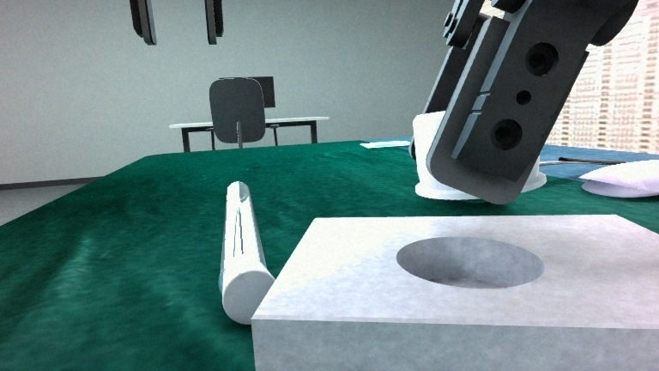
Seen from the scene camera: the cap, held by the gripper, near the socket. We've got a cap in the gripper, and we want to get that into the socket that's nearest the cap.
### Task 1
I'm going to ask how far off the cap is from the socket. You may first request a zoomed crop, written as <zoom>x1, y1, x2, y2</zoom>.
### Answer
<zoom>330, 111, 590, 371</zoom>
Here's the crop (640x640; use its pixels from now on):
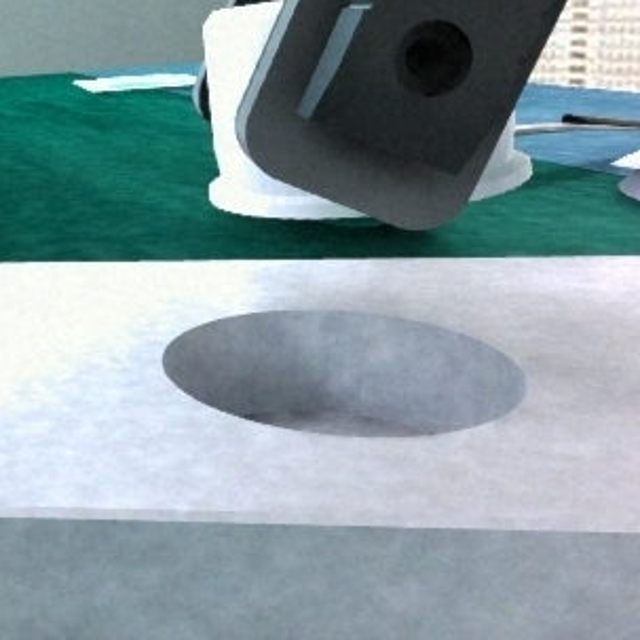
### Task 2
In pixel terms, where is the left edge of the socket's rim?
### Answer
(164, 350)
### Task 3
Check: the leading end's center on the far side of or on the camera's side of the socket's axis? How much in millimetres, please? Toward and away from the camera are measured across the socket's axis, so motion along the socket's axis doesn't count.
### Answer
15.8 mm to the far side
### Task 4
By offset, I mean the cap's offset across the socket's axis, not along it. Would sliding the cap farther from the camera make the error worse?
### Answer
Yes
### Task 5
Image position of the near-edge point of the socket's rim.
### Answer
(330, 435)
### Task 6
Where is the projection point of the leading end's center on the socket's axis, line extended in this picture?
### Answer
(336, 212)
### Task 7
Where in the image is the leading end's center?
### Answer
(362, 183)
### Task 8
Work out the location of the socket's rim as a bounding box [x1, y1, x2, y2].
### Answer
[162, 309, 526, 437]
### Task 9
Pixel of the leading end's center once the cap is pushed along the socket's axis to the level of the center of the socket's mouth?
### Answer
(359, 316)
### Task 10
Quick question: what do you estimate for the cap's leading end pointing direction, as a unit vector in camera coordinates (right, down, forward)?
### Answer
[0.15, 0.98, 0.15]
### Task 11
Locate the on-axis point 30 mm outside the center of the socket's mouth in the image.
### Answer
(338, 76)
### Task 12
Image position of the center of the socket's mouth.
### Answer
(334, 362)
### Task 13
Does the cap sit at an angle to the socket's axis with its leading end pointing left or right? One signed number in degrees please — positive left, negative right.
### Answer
-6.1
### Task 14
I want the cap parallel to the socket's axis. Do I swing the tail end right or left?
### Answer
Right
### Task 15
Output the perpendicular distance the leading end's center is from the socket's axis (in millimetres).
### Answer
16.0
